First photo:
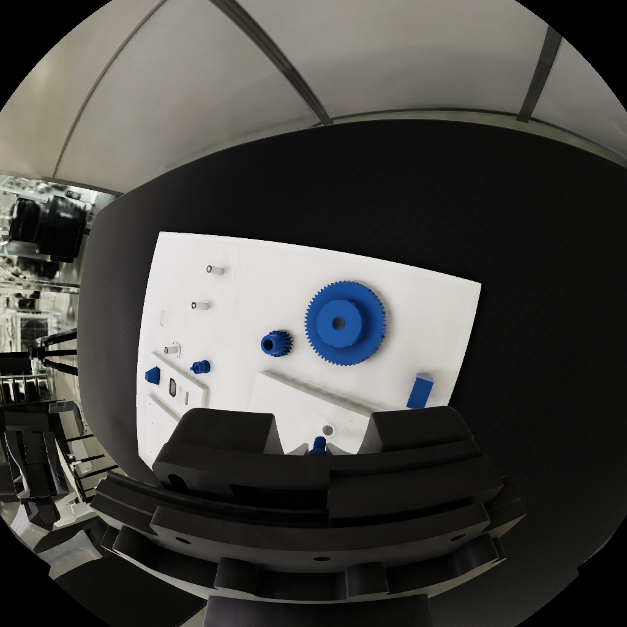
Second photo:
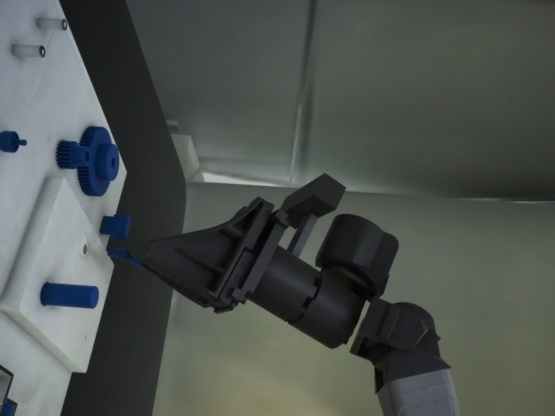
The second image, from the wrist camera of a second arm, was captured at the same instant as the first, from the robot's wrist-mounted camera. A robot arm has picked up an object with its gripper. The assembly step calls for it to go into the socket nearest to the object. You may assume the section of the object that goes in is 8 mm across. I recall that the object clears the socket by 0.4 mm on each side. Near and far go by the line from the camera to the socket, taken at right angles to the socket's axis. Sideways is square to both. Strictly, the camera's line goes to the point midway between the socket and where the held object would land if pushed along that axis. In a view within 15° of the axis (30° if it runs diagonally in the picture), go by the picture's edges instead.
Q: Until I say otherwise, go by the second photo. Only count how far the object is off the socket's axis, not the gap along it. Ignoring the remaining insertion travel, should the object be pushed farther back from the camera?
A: No.
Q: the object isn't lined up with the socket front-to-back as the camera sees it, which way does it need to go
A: forward, toward the camera
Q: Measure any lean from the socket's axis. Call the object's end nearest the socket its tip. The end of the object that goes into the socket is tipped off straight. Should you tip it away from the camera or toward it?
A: away
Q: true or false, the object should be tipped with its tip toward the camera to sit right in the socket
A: false
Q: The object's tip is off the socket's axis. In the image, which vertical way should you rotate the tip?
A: Down
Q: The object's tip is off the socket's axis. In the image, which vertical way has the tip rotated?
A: Up
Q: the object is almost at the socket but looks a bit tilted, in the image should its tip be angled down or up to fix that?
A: its tip should be angled down.
